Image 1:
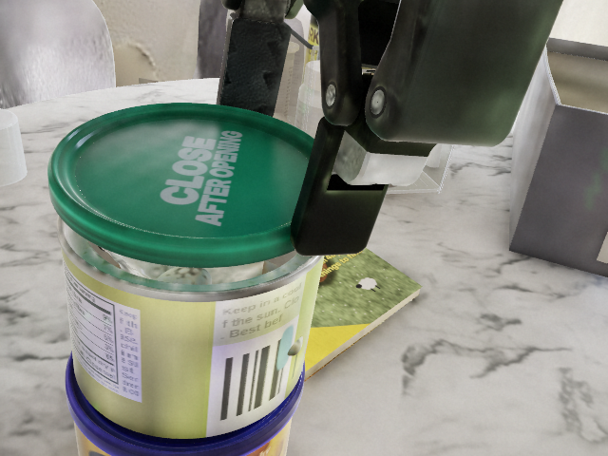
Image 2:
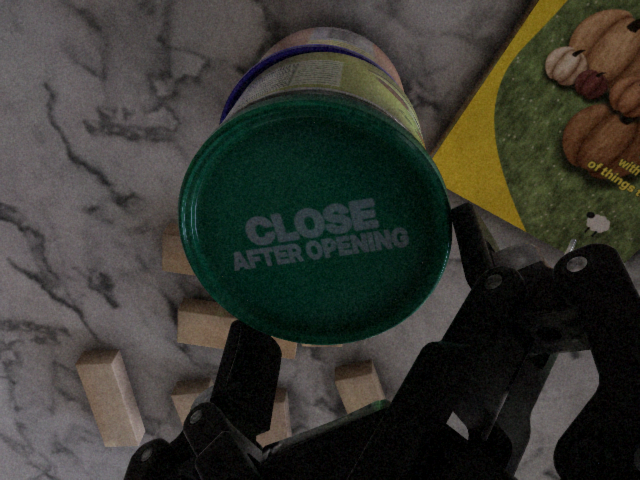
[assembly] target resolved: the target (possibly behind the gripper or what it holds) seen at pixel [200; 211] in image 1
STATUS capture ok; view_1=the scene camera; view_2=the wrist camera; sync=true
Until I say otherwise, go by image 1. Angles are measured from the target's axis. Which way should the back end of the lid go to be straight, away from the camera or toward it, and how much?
Away from the camera, 3.8 degrees.

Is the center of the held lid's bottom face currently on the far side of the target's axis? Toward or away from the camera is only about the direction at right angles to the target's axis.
Yes

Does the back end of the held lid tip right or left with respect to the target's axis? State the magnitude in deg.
Right, 0.4°

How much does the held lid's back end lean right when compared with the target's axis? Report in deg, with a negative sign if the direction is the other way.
0.4
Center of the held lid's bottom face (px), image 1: (201, 180)
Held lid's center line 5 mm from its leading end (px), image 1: (201, 166)
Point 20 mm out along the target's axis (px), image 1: (201, 154)
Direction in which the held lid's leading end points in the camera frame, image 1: [-0.13, 0.82, 0.56]
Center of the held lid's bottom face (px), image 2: (314, 227)
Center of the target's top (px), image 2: (312, 214)
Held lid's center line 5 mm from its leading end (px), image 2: (312, 234)
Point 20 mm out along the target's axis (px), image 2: (308, 241)
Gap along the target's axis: 11 mm
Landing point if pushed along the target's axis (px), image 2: (316, 213)
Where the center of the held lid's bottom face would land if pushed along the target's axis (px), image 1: (200, 209)

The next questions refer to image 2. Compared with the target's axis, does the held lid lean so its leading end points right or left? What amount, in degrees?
Right, 3.1°

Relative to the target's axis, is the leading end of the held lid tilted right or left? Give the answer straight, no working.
Right
